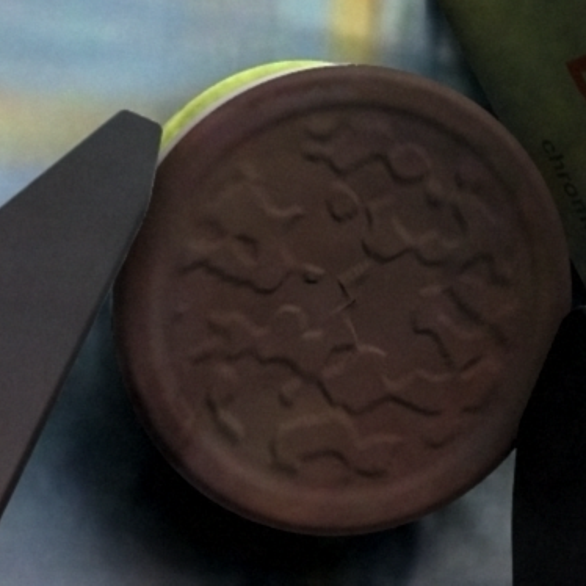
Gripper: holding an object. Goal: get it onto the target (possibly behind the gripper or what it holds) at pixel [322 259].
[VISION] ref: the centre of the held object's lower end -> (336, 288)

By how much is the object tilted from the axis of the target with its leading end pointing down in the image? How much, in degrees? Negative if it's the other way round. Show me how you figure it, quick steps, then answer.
Leading end at (336, 288)
10 mm back along its center line: (362, 311)
If it were straight, that would be at (379, 286)
The difference has a component of 23.8 px down in the image
At about 11.18 px/mm, that's 23.8 / 11.18 = 2.1 mm
Its rear end leans asin(2.1 / 10) = 12° that way, so its leading end points up in the image
So: -12

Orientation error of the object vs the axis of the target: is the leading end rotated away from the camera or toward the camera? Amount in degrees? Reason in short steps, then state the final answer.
Leading end at (336, 288)
10 mm back along its center line: (362, 311)
If it were straight, that would be at (379, 286)
The difference has a component of 16.7 px toward the camera
At about 10.0 px/mm, that's 16.7 / 10.0 = 1.7 mm
Its rear end leans asin(1.7 / 10) = 10° that way, so its leading end points away from the camera
So: 10 degrees away

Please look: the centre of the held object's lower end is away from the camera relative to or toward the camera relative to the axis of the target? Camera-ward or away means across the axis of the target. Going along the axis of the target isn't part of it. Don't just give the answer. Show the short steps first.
Leading end at (336, 288), target at (322, 259)
Gap along the axis ≈ 10.7 mm
Pushed straight on, it lands at (298, 290)
Its miss has a component of 26.3 px toward the camera
Scale that way ≈ 8.51 px/mm
Offset = 26.3 / 8.51 = 3.1 mm
So: Toward

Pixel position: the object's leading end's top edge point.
(328, 63)

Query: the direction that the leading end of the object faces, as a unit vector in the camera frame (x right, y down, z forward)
[-0.19, -0.03, 0.98]

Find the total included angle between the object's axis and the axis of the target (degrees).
16
